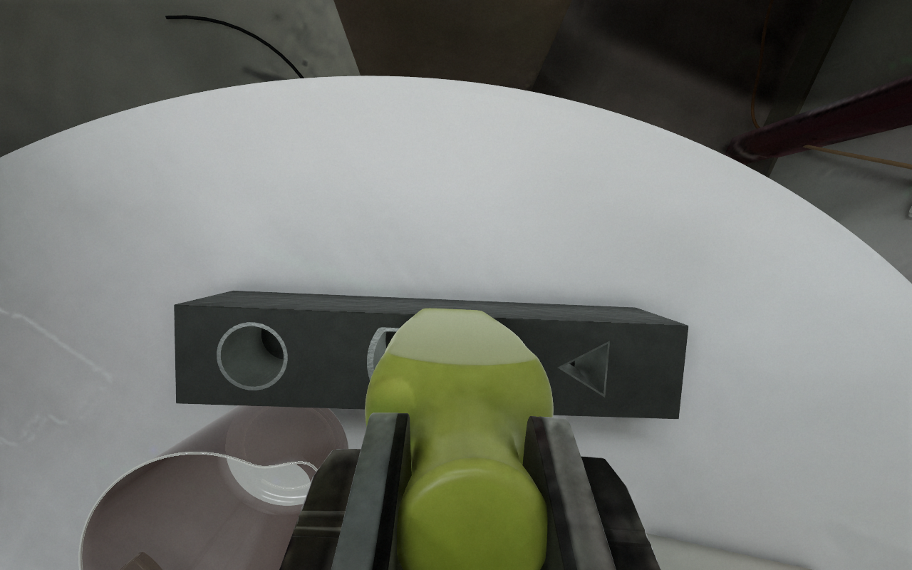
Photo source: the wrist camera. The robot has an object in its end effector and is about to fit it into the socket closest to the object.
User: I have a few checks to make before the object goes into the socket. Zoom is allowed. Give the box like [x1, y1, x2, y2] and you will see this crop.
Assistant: [280, 140, 710, 570]
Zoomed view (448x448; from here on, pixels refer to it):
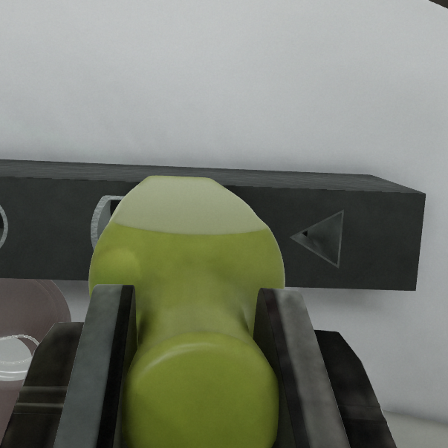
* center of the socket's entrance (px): [150, 232]
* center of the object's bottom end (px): [178, 203]
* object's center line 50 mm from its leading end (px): [183, 243]
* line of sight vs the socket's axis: 16.6 degrees
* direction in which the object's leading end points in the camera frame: [-0.04, -0.11, 0.99]
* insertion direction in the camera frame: [-0.04, -0.10, 0.99]
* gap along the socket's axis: 2 mm
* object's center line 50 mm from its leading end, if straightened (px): [183, 242]
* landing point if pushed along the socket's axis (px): [178, 202]
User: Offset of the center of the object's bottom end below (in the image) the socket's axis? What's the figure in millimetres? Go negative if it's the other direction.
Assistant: -12
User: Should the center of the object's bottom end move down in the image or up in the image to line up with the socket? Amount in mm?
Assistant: down, 12 mm
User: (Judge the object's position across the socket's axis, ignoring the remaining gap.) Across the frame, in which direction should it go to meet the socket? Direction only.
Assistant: left
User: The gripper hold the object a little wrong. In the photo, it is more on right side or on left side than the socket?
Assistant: Right side
